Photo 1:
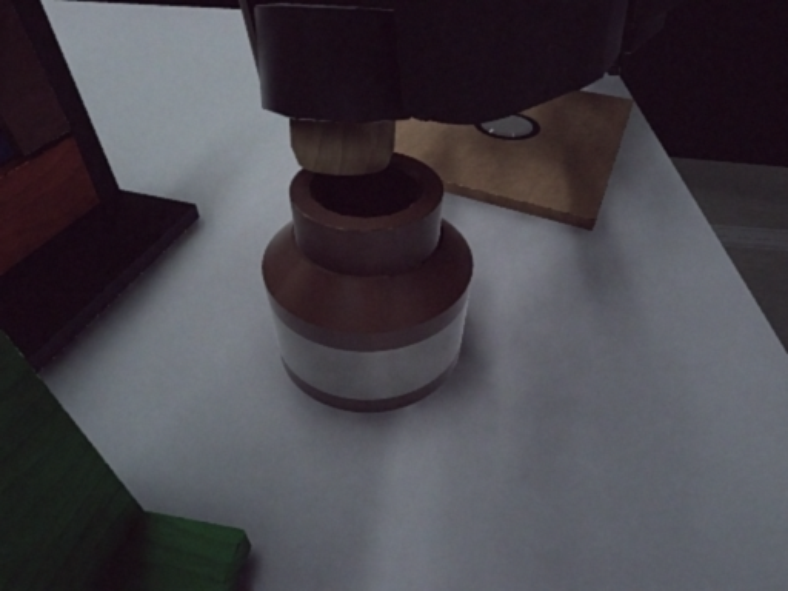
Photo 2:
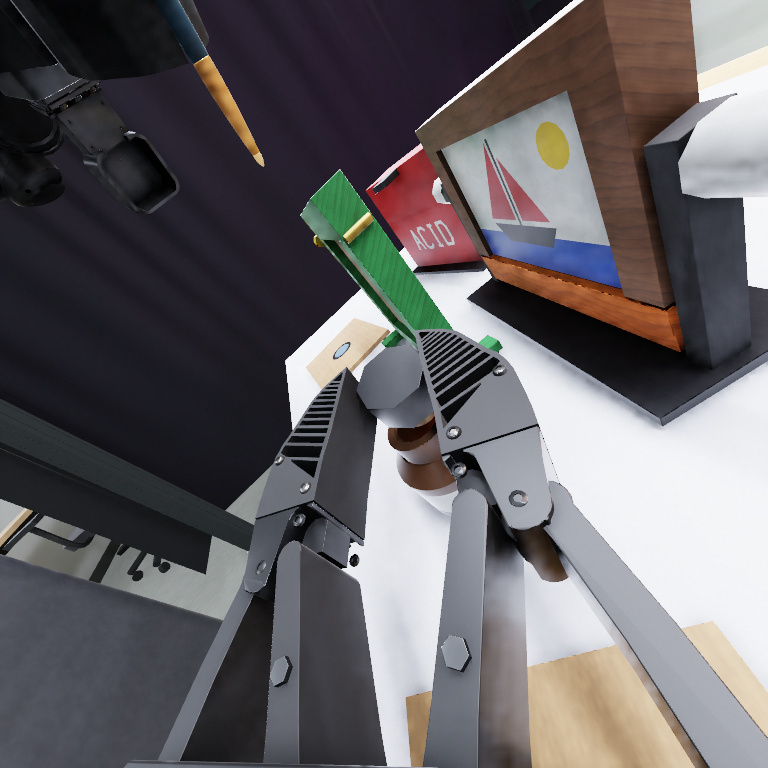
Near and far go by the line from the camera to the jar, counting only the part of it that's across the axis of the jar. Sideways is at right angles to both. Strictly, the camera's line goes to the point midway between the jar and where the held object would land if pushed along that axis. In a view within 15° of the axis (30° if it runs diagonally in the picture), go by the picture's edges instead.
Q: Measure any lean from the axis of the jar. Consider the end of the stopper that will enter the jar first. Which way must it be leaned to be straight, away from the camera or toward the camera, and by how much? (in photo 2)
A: Toward the camera, 16°

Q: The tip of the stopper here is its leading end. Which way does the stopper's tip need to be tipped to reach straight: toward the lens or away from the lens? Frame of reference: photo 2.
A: Toward the lens, by 16°.

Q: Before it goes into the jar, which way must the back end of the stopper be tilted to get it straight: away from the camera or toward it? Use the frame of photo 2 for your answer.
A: The back end must be tilted 16° away from the camera.

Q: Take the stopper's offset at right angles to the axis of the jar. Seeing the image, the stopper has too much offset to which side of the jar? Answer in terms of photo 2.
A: The right
